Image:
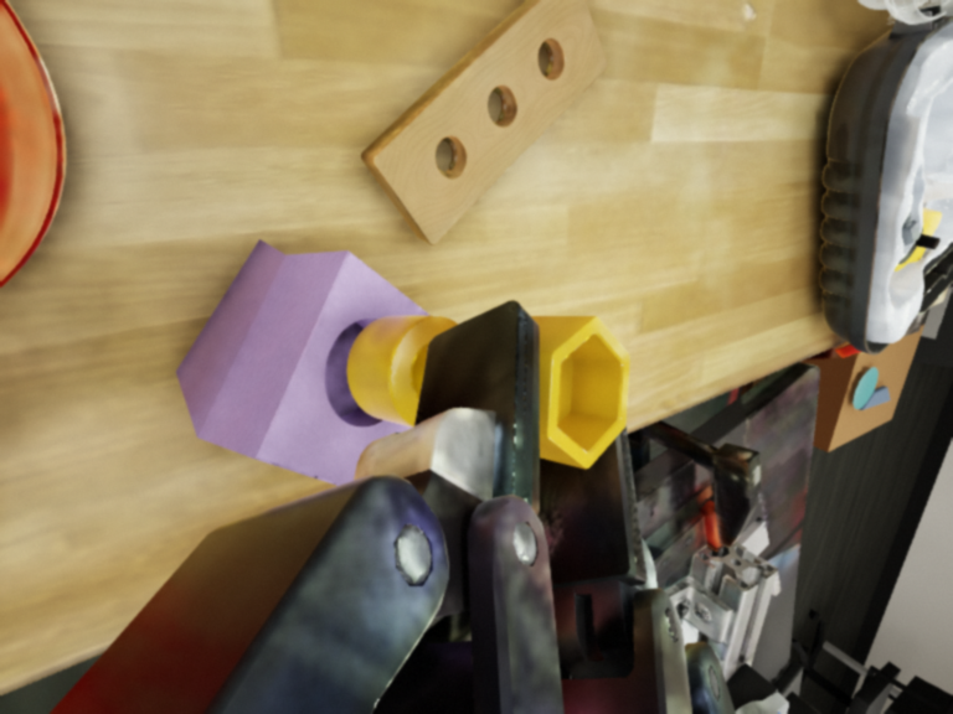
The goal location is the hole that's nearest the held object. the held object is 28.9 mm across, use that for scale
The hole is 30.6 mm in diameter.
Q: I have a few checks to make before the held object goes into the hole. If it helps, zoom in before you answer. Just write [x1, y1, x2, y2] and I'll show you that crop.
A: [200, 130, 660, 590]
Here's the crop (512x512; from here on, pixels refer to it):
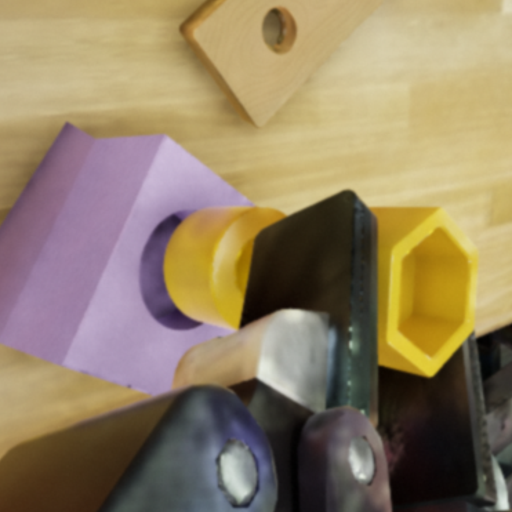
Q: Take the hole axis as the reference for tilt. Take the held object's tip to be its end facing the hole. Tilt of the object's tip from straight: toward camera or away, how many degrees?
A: Away, 9°
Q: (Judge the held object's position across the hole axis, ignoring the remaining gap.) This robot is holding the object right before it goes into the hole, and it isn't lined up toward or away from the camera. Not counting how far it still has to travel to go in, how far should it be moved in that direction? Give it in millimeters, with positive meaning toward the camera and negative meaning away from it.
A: +2.1 mm
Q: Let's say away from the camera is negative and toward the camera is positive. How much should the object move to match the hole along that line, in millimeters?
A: +2.1 mm
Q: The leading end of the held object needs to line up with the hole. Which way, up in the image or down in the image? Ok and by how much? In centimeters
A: down, 0.22 cm
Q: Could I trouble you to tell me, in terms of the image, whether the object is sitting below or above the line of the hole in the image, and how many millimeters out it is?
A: Above, 2.2 mm
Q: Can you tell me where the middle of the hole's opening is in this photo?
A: (189, 270)
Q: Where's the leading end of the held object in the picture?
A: (214, 264)
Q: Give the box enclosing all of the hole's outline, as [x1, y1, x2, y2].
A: [138, 209, 232, 330]
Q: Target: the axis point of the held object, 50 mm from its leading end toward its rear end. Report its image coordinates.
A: (364, 284)
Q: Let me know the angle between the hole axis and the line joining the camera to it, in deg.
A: 41°
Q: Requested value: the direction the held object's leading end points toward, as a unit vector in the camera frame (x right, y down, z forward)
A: [-0.68, -0.06, 0.73]
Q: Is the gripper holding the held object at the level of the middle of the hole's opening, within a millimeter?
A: no
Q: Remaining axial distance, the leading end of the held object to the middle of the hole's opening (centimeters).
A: 0.64 cm
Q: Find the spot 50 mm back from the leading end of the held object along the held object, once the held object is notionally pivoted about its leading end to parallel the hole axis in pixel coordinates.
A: (389, 287)
